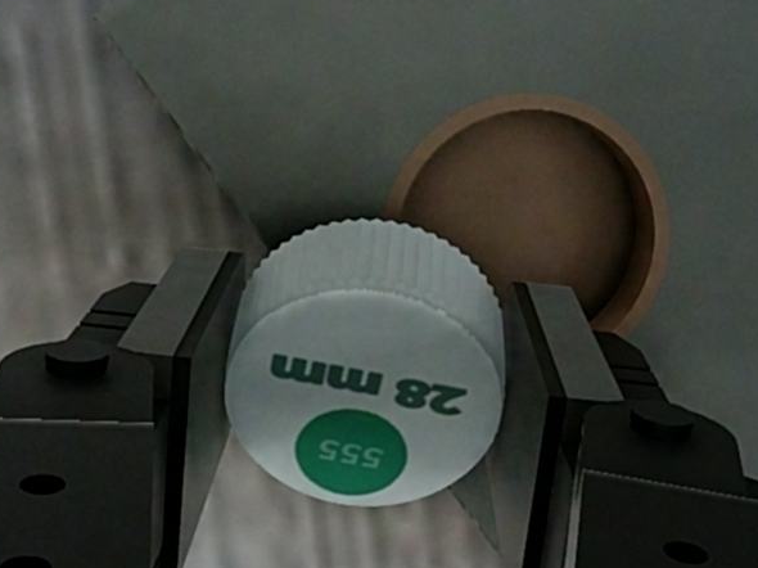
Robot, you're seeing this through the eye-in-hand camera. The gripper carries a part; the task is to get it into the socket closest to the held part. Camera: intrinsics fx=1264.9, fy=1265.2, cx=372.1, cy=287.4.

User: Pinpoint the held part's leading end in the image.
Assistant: [369, 334]

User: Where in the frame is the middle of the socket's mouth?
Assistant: [526, 241]

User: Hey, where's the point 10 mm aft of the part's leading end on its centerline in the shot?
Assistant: [364, 386]

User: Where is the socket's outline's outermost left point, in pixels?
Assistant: [396, 243]

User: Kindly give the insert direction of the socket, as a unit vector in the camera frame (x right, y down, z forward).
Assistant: [-0.09, -0.20, 0.97]

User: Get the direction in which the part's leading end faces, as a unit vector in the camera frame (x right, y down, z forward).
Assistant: [0.05, -0.54, 0.84]

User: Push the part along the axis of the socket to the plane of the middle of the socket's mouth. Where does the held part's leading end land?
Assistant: [364, 320]

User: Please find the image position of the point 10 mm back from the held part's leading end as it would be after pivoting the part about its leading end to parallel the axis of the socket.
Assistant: [377, 356]

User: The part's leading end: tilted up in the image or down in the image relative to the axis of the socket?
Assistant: up

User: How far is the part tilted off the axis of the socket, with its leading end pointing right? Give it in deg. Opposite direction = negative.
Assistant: +8

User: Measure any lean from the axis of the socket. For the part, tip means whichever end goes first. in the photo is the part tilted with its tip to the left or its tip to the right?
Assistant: right

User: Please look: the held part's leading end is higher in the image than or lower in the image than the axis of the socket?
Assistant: lower

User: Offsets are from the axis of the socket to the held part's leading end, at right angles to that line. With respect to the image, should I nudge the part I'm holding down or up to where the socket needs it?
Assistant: up
